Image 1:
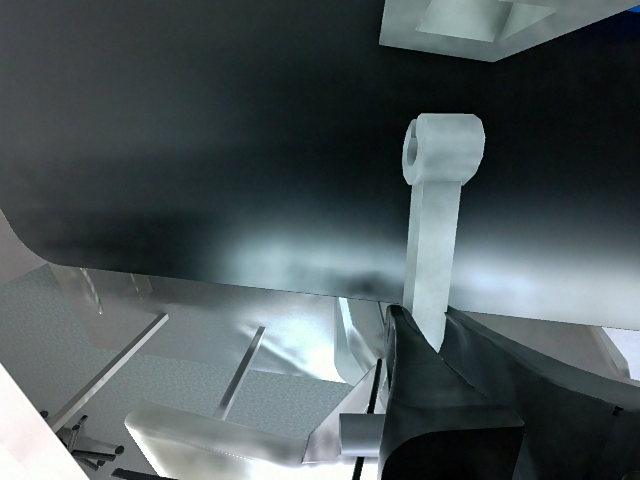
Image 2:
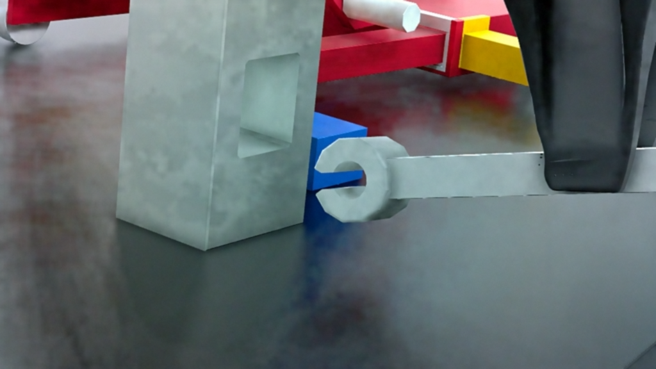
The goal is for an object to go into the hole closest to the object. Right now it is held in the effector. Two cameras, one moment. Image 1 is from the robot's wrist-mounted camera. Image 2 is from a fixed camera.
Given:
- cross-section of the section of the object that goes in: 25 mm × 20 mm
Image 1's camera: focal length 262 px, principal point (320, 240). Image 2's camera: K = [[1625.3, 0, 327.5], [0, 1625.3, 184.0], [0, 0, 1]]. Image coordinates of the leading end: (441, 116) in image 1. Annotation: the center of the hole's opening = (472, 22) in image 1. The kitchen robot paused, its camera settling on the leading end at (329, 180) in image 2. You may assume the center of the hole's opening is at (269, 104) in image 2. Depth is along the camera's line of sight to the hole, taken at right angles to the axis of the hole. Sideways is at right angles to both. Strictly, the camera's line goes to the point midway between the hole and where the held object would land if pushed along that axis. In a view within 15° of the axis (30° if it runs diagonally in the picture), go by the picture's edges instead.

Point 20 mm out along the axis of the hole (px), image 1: (444, 106)
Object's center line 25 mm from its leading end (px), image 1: (435, 186)
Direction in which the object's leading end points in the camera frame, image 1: [0.01, -0.98, -0.20]
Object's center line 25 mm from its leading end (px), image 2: (403, 177)
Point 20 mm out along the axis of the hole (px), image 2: (319, 119)
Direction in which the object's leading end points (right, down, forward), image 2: [-0.88, 0.03, 0.48]
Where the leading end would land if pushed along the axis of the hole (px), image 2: (273, 161)
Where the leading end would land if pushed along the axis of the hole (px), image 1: (467, 41)
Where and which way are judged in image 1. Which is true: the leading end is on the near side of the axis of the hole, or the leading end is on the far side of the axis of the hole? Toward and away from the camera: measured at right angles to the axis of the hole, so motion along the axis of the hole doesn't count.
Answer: Far side
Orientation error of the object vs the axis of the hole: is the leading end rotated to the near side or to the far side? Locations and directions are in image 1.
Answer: Far side
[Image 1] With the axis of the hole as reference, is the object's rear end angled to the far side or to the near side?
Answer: Near side
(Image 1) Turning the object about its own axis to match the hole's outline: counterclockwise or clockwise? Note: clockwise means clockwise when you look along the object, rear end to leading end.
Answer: Counterclockwise
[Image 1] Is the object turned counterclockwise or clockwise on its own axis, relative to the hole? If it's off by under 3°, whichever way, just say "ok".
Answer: Clockwise
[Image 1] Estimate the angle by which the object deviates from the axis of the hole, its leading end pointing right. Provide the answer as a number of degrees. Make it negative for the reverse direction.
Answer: -14
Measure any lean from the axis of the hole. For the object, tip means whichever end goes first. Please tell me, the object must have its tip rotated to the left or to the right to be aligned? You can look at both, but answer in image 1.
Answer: To the right.
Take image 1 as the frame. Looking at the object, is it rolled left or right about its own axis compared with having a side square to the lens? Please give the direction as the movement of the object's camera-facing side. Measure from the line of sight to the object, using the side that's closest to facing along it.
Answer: Right
